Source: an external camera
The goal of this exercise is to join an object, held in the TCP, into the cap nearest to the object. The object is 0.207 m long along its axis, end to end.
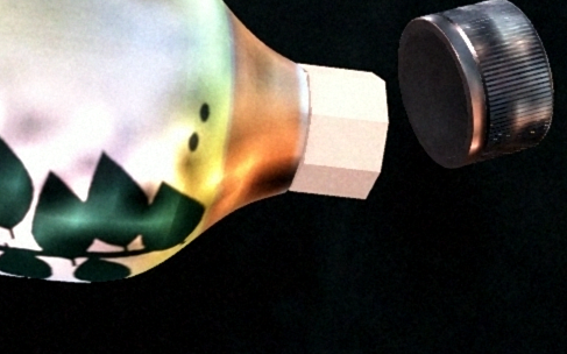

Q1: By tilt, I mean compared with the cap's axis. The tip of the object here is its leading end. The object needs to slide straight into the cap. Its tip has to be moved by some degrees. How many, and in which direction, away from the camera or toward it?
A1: 7.1 degrees, away from the camera.

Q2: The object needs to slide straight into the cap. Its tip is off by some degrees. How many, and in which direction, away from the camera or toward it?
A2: 7.1 degrees, toward the camera.

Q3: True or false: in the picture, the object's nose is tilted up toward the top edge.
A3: False

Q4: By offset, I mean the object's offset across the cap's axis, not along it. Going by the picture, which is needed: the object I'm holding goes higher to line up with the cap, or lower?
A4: higher

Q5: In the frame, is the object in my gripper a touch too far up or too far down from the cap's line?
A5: down

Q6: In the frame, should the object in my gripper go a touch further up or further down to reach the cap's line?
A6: up

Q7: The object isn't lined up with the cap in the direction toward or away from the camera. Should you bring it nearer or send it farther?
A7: Farther

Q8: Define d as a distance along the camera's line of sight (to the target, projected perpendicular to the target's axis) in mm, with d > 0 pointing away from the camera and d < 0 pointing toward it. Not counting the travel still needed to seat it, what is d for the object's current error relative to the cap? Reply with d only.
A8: -6.3

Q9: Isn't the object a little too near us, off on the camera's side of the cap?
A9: Yes
